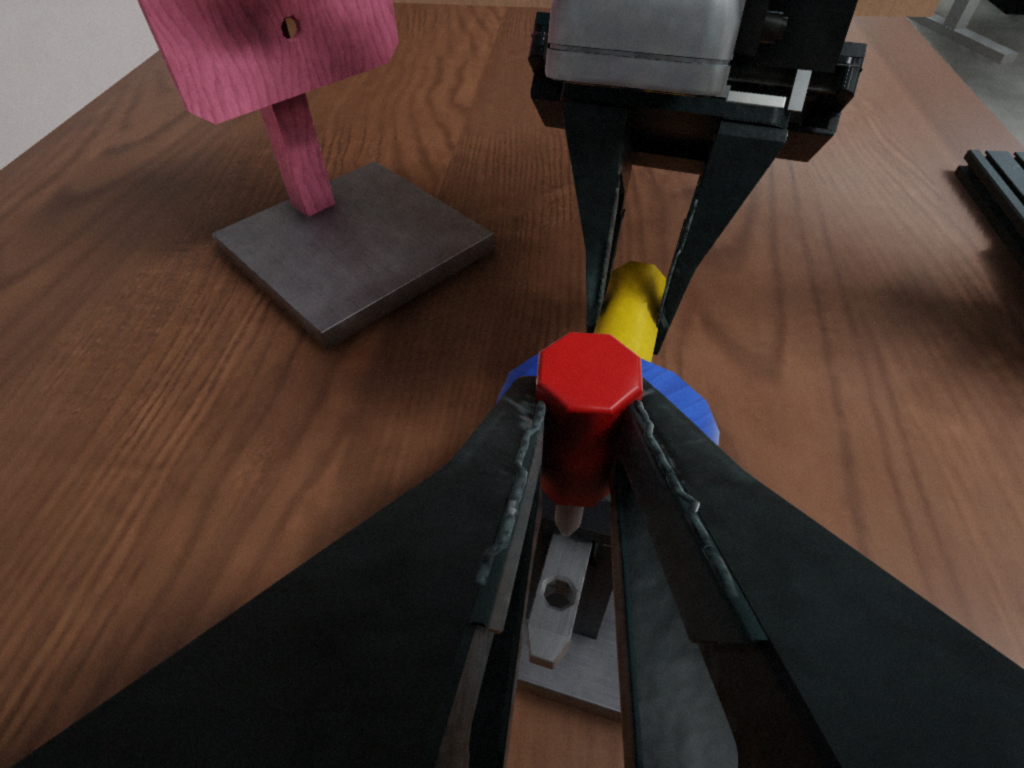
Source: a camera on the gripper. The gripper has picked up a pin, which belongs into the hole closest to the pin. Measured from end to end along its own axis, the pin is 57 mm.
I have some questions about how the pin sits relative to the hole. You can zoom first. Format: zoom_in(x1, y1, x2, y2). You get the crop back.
zoom_in(490, 460, 680, 650)
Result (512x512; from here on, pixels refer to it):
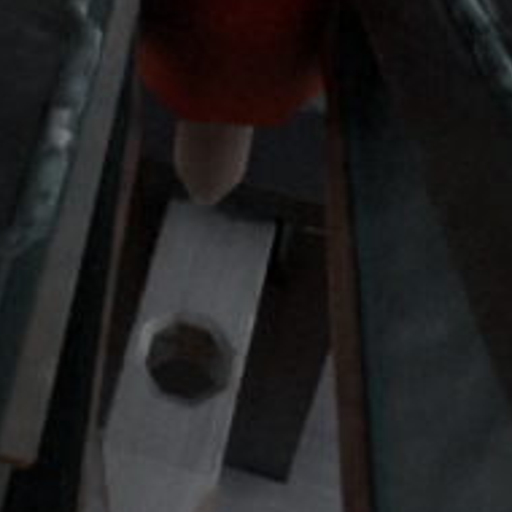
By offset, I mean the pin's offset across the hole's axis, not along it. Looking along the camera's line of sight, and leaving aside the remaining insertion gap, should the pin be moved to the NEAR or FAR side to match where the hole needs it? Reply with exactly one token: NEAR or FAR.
NEAR
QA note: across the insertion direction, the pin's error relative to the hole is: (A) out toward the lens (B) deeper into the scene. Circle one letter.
B
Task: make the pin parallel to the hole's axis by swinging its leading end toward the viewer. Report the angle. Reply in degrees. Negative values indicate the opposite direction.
3
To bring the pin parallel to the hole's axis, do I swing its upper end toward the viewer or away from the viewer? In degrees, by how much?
3 degrees away
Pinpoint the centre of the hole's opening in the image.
[184, 356]
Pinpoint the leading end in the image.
[205, 192]
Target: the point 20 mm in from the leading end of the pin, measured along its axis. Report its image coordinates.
[221, 78]
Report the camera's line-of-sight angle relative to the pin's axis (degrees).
24
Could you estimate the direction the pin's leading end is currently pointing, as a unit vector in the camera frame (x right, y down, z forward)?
[0.01, 0.61, 0.79]
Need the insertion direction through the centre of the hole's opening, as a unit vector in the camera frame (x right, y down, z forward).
[0.01, 0.65, 0.76]
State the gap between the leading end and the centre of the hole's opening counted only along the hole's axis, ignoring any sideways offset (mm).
28.3
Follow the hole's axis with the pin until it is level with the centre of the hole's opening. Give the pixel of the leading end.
[186, 327]
